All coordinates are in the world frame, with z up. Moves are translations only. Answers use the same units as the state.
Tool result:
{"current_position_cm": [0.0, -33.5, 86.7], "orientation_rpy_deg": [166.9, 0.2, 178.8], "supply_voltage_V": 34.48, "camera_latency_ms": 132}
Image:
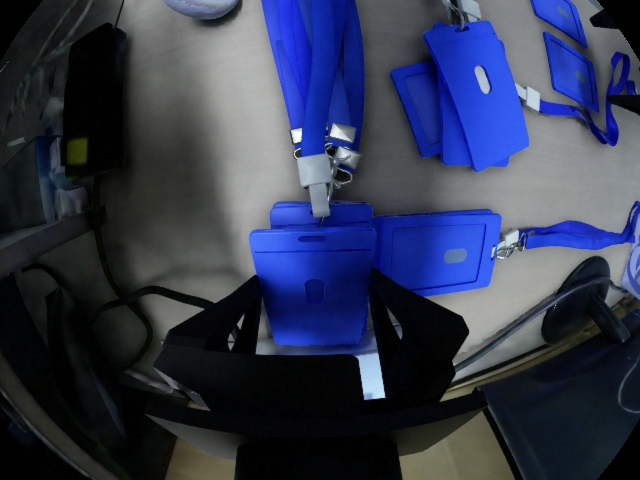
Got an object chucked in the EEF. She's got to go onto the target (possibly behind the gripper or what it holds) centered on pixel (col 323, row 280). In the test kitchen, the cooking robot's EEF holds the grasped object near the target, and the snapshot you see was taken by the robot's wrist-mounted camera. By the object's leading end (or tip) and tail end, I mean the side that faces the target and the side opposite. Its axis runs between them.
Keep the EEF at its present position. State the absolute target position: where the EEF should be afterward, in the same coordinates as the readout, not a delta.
[0.0, -33.5, 86.7]
